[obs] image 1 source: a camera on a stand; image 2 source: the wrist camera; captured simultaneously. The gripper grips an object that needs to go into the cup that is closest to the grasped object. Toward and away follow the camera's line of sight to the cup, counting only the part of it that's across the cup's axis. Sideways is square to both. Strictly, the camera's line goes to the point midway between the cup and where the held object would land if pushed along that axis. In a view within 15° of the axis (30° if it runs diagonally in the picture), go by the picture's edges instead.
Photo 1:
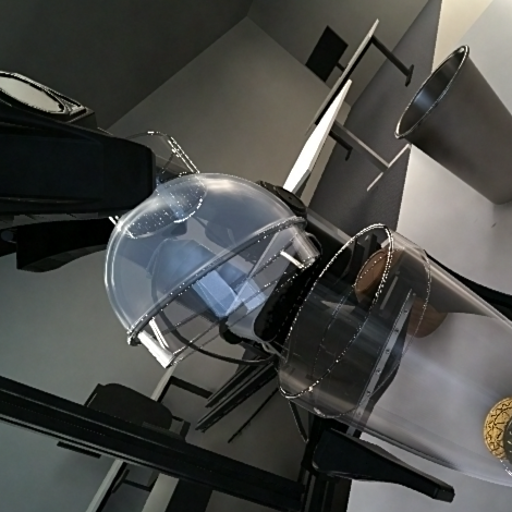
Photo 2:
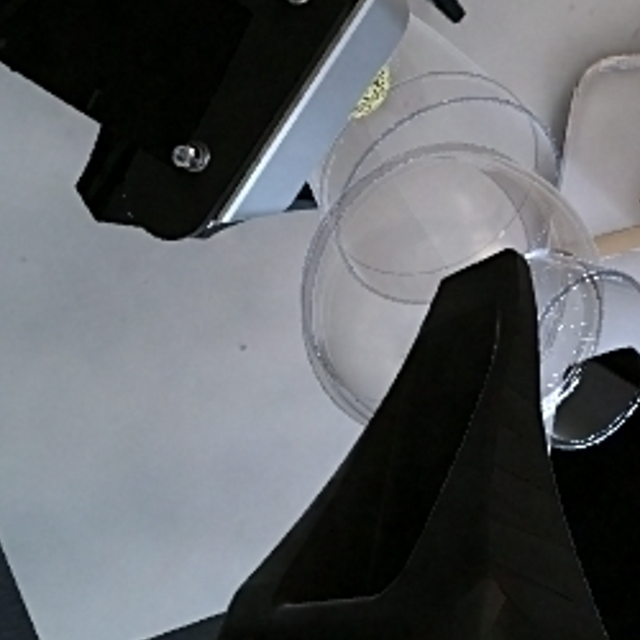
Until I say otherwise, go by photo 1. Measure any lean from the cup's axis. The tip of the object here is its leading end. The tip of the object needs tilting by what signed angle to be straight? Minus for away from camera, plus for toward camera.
-13°
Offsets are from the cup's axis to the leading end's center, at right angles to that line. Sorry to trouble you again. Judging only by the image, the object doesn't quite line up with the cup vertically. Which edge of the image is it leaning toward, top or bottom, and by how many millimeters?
Bottom, 18.5 mm
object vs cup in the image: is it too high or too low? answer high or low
low
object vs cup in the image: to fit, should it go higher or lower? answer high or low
high
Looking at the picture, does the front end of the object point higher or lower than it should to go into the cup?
lower
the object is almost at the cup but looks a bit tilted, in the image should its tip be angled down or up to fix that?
its tip should be angled up.
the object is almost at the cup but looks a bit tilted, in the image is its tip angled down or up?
its tip is angled down.
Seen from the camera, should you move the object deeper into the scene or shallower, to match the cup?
Shallower
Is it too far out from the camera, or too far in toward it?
Too far out from the camera, 11.4 mm.
